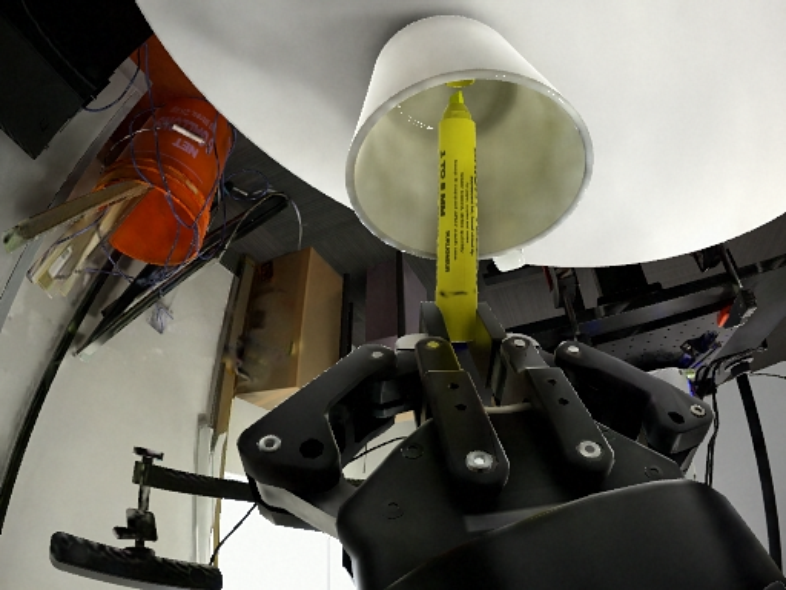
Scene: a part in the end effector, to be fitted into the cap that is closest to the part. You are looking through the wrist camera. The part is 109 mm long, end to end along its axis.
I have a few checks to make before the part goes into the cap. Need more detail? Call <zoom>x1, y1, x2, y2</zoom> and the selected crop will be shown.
<zoom>370, 20, 530, 180</zoom>
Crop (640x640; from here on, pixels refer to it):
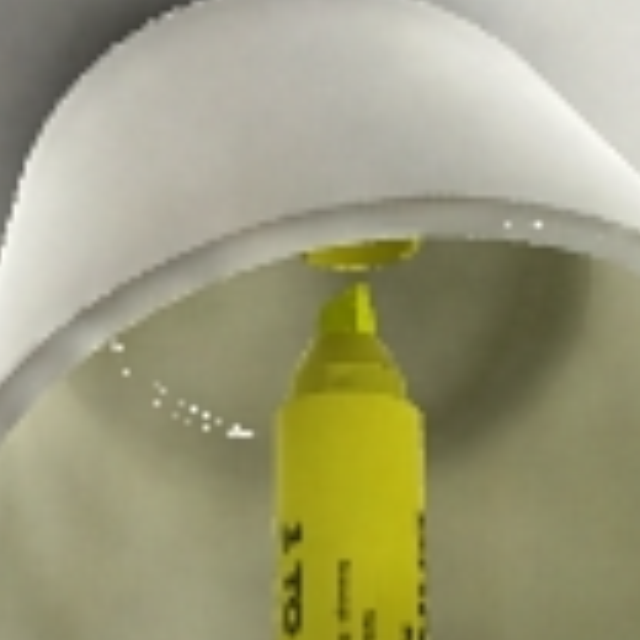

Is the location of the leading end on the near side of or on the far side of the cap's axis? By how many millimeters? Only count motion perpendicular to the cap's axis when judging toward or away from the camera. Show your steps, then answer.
Leading end at [348, 286], cap at [350, 241]
Gap along the axis ≈ 6.7 mm
Pushed straight in, it lands at [346, 233]
Its miss has a component of 8.0 px to the near side
Scale that way ≈ 3.56 px/mm
Offset = 8.0 / 3.56 = 2.2 mm
Final answer: Near side, 2.2 mm

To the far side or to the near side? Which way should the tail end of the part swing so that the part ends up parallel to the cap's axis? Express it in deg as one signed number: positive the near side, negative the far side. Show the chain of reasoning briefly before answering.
If it were straight, the part would be seen about 67° from end-on
It's seen about 65° from end-on
Its tail end leans 67 - 65 = 2° to the near side, so its leading end points to the far side
Final answer: -2

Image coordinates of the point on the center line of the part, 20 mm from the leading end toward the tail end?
[352, 449]

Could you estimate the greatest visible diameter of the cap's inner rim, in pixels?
129 px

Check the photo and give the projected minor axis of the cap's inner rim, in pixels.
51 px

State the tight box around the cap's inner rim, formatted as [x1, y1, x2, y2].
[285, 215, 414, 266]

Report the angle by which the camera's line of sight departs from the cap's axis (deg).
65°

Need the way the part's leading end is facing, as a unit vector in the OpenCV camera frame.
[0.01, -1.00, -0.08]

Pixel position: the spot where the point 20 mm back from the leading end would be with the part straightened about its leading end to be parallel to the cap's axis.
[351, 451]
